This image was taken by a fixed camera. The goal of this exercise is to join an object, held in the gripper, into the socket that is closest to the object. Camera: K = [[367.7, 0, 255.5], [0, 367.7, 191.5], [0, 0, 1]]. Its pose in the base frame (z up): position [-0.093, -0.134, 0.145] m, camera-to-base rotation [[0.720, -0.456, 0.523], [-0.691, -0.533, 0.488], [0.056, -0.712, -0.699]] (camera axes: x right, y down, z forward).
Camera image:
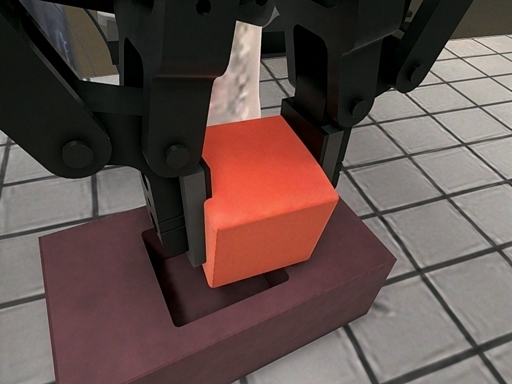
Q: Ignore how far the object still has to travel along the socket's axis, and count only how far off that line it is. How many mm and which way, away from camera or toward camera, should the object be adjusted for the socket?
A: 7.8 mm toward the camera.
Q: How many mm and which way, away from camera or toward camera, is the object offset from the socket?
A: 7.8 mm away from the camera.
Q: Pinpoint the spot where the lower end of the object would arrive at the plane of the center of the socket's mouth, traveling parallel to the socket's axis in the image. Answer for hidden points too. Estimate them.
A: (243, 236)
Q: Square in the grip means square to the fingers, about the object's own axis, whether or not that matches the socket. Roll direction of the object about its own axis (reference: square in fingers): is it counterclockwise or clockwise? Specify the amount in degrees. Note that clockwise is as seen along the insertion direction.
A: clockwise, 6.5°
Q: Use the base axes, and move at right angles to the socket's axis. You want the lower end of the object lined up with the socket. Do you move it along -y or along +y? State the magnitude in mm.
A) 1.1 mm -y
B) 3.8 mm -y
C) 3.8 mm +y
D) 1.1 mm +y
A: D
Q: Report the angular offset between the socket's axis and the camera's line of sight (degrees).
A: 35.9°
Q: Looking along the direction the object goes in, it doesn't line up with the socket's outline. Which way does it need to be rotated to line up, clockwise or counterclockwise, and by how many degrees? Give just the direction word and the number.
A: counterclockwise 5.3
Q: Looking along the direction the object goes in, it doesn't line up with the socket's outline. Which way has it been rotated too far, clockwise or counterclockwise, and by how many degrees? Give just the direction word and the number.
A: clockwise 5.3
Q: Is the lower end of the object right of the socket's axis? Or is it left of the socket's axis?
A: right
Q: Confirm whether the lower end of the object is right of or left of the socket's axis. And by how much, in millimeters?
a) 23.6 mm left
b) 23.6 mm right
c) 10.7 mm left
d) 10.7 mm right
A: d
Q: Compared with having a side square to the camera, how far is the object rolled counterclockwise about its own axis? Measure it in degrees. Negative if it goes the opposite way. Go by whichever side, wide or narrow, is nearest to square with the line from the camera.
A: 28.9
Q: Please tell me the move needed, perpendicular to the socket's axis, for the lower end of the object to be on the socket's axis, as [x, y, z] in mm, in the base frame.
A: [-13.2, 1.1, 0.0]
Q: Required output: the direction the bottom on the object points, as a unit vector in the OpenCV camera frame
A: [-0.13, 0.62, 0.78]
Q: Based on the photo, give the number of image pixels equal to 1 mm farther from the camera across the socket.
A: 2.4
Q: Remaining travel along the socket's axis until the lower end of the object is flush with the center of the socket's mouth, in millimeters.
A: 3.7 mm
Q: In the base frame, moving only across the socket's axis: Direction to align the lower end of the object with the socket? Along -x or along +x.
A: -x
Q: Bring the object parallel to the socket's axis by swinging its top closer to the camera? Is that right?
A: no
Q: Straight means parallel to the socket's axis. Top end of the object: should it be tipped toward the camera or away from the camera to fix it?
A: away
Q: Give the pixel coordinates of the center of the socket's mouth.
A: (212, 254)
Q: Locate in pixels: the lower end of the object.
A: (243, 229)
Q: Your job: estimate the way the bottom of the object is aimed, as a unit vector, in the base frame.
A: [0.03, 0.14, -0.99]
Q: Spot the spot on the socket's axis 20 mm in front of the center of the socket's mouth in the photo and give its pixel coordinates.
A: (210, 215)
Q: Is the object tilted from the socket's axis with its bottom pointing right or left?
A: left
